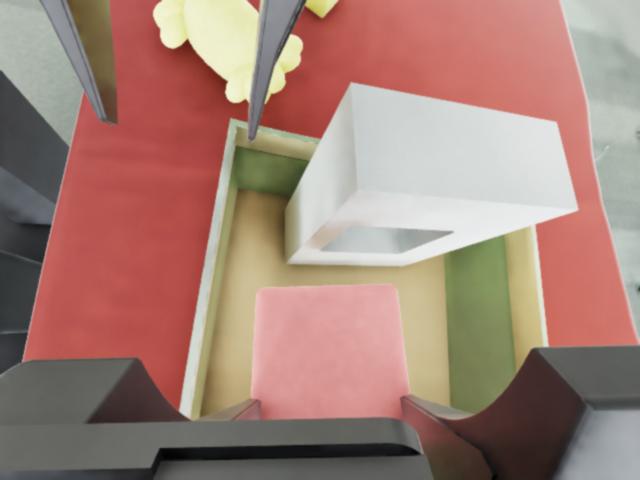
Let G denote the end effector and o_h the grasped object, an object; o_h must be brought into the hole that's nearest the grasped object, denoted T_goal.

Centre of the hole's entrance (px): [380, 242]
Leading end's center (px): [326, 297]
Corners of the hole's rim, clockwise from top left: [317, 251], [351, 225], [457, 231], [399, 254]
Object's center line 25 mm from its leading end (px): [327, 348]
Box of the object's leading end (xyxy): [256, 282, 396, 309]
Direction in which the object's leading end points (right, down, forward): [-0.03, -0.93, 0.37]
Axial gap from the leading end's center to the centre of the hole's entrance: 34.5 mm
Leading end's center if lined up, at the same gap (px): [384, 298]

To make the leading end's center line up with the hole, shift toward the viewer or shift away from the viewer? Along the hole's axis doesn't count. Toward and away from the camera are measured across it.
Away

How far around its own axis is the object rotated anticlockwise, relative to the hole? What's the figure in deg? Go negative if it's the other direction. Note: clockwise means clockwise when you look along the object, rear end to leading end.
17

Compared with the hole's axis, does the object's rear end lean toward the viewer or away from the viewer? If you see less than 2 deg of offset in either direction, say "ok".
Toward

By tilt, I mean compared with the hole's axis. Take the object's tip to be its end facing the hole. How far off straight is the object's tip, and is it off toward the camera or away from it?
8°, away from the camera

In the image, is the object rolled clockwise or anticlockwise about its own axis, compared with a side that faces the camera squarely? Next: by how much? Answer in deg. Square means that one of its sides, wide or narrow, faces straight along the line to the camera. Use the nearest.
Clockwise, 1 deg
